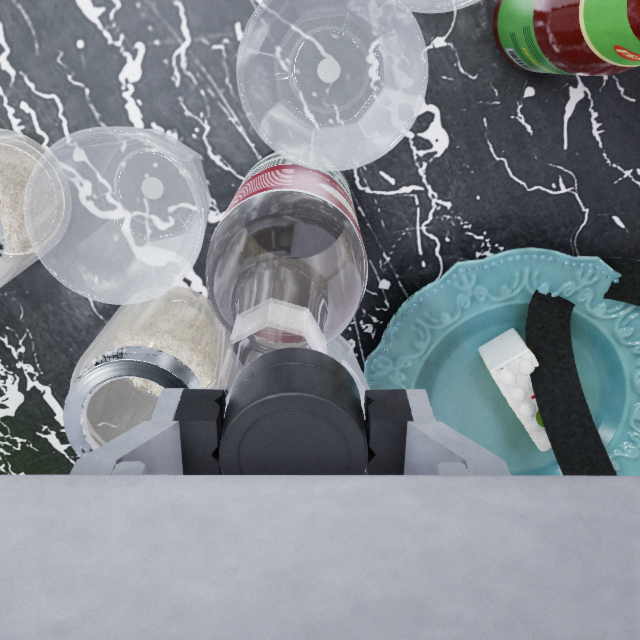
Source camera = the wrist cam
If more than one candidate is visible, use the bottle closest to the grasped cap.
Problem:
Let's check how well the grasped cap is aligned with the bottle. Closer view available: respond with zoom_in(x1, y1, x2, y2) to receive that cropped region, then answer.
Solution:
zoom_in(180, 250, 440, 510)
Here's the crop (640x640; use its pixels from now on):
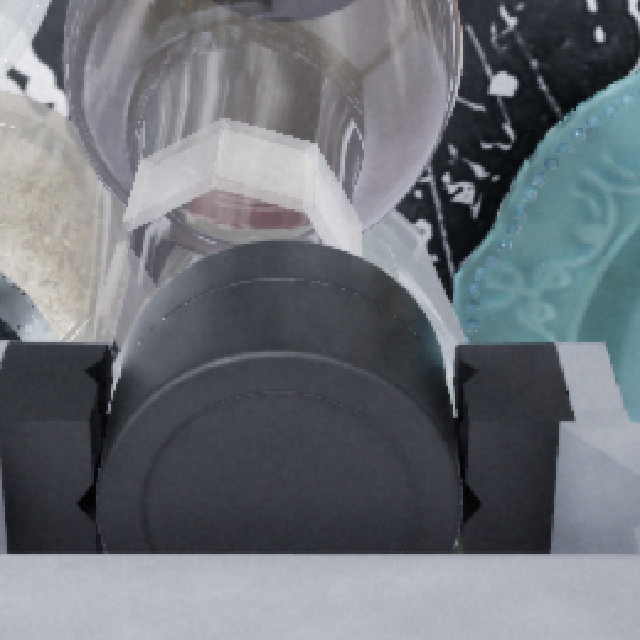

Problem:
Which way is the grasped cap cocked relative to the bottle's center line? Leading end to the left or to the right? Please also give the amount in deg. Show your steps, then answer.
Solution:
Leading end at (283, 383)
20 mm back along its center line: (280, 493)
If it were straight, that would be at (278, 481)
The difference has a component of 3.3 px to the right
At about 10.84 px/mm, that's 3.3 / 10.84 = 0.3 mm
Its back end leans asin(0.3 / 20) = 1° that way, so its leading end points to the left
Answer: left, 1 degree

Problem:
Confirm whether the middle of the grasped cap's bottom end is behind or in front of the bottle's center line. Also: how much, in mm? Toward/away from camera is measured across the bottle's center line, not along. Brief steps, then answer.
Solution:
Leading end at (283, 383), bottle at (230, 300)
Gap along the axis ≈ 14.4 mm
Pushed straight on, it lands at (286, 323)
Its miss has a component of 18.3 px away from the viewer
Scale that way ≈ 8.32 px/mm
Offset = 18.3 / 8.32 = 2.2 mm
Answer: behind, 2.2 mm

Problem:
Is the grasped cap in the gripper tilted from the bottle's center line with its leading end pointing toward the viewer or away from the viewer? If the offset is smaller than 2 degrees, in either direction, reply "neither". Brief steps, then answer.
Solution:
Leading end at (283, 383)
20 mm back along its center line: (280, 493)
If it were straight, that would be at (278, 481)
The difference has a component of 12.0 px away from the viewer
At about 9.55 px/mm, that's 12.0 / 9.55 = 1.3 mm
Its back end leans asin(1.3 / 20) = 4° that way, so its leading end points toward the viewer
Answer: toward
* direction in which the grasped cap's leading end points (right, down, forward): [-0.02, -0.40, 0.92]
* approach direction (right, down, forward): [-0.01, -0.34, 0.94]
